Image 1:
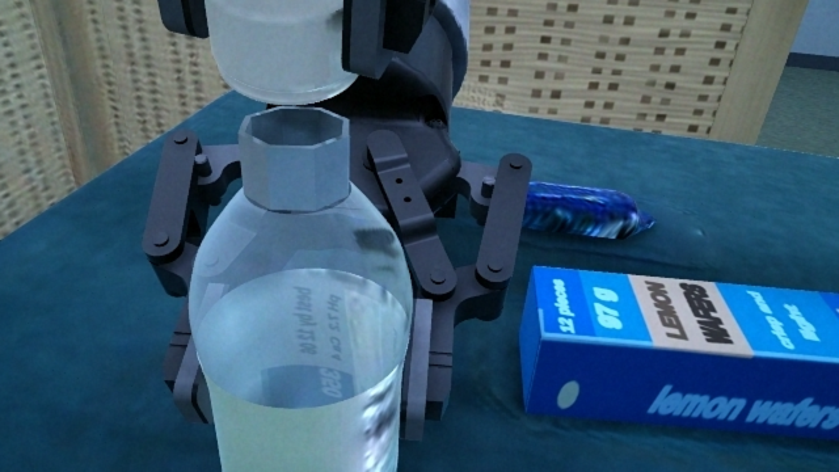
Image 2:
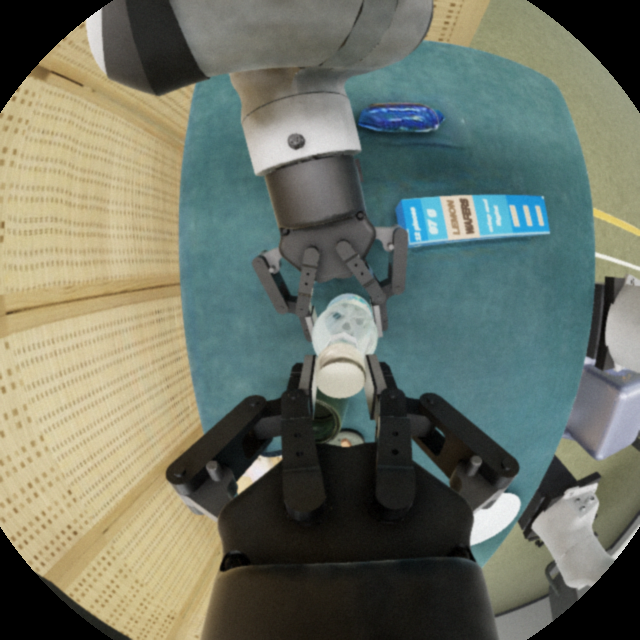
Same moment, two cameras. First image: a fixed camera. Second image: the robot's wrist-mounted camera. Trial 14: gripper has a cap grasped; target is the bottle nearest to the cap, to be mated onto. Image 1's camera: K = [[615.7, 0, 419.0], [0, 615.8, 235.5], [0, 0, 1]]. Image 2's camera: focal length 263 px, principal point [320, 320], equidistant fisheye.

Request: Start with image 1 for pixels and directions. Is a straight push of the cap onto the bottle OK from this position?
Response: No. Tilt the cap's tail end 18° farther from the camera, pivoting on its leading end. Then guide it straight on.
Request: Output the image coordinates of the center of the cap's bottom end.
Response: [291, 60]
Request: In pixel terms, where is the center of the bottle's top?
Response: [295, 125]
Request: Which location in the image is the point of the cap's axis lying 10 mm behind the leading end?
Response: [287, 18]
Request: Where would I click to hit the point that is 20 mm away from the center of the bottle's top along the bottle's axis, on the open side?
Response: [290, 35]
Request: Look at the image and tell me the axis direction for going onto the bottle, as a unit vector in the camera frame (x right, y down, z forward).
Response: [-0.06, 0.84, 0.54]
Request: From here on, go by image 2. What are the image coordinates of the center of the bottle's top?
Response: [341, 354]
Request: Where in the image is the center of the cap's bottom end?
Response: [339, 362]
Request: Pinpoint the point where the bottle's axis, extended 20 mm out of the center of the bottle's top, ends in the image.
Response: [339, 364]
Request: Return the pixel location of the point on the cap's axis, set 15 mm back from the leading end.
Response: [340, 377]
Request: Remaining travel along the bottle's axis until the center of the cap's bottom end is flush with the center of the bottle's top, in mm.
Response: 14.8 mm
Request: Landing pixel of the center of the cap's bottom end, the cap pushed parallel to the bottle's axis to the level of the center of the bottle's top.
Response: [341, 354]
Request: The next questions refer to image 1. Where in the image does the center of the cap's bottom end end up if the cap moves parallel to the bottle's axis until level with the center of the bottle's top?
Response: [294, 126]
